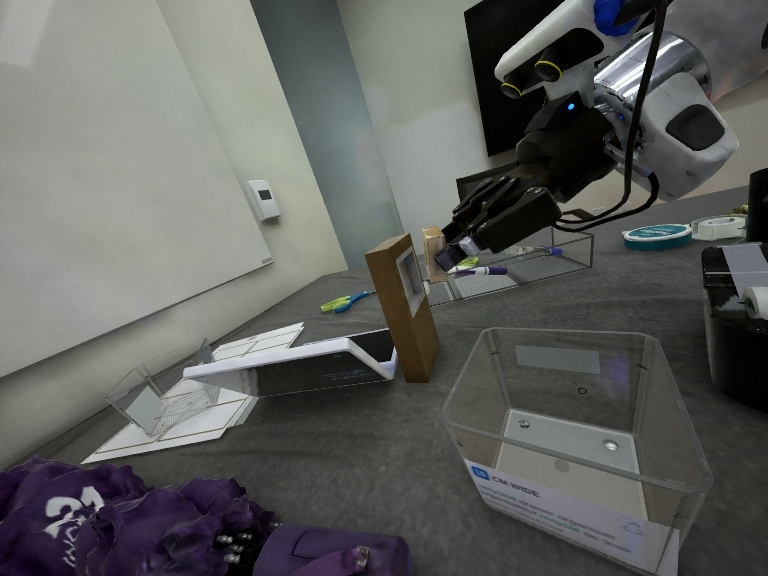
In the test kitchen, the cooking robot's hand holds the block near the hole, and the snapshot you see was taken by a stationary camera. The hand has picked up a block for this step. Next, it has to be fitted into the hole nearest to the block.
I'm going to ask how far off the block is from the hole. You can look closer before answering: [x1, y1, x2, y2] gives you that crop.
[340, 170, 520, 350]
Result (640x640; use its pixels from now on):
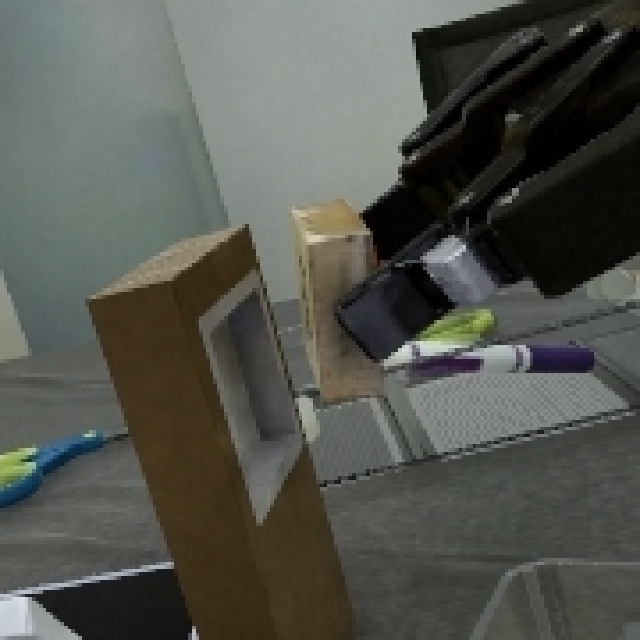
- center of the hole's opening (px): (257, 389)
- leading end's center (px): (305, 302)
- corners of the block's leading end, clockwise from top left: (288, 207), (306, 243), (323, 405), (305, 349)
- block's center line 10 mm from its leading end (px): (337, 297)
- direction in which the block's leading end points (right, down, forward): [-0.98, 0.14, 0.10]
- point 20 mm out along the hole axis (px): (318, 378)
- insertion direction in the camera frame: [-0.89, 0.15, 0.43]
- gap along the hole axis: 18.4 mm
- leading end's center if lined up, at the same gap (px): (313, 379)
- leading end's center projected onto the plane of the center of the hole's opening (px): (250, 314)
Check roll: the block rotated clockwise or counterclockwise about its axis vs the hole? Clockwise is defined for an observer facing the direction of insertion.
counterclockwise
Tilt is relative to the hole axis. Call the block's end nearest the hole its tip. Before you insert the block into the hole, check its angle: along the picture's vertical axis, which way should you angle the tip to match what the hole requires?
Down
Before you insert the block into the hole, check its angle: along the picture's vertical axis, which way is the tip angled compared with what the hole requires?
Up
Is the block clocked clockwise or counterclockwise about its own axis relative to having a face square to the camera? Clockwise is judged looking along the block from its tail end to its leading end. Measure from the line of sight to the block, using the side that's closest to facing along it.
counterclockwise
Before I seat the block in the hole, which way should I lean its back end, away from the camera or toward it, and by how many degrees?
Toward the camera, by 20.0 degrees.
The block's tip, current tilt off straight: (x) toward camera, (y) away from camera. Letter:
x
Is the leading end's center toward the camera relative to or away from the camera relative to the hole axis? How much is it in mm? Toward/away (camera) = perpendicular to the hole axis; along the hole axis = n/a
Can't tell exactly from this view: somewhere between 3.0 mm away and 17.0 mm away. A closer look or another angle would help.
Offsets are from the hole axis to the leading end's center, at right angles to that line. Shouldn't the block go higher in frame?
No
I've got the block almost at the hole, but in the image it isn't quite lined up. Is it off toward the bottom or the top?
top
